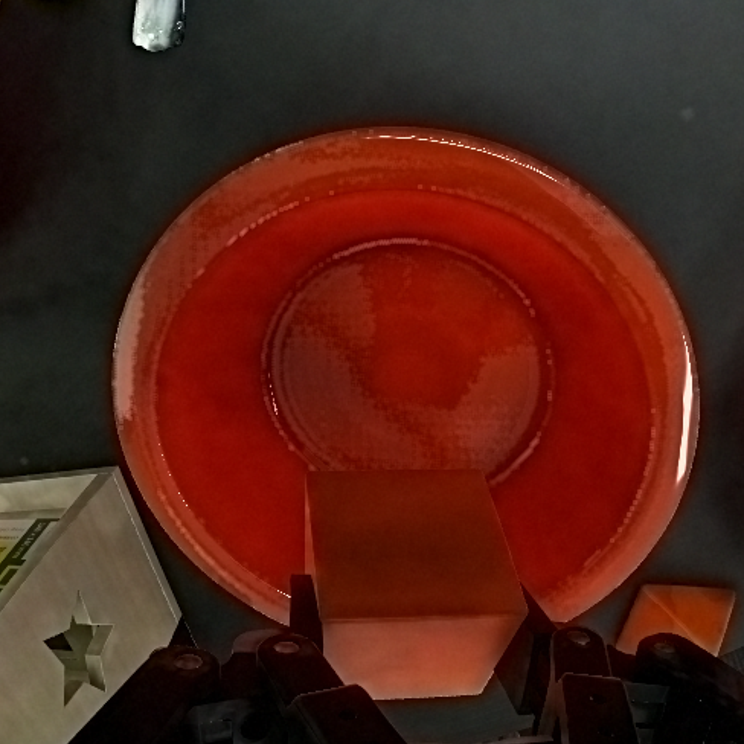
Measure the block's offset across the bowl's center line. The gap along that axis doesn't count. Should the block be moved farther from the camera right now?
No
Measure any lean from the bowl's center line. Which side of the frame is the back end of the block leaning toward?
Right
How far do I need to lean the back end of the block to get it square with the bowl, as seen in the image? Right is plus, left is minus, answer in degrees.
-14°
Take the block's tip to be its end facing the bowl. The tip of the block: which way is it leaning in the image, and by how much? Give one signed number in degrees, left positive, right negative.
14°
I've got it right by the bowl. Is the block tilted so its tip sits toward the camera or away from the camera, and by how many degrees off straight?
Tip toward the camera, 15°
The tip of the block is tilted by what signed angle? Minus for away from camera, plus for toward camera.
+15°
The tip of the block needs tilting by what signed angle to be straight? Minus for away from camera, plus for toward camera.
-15°
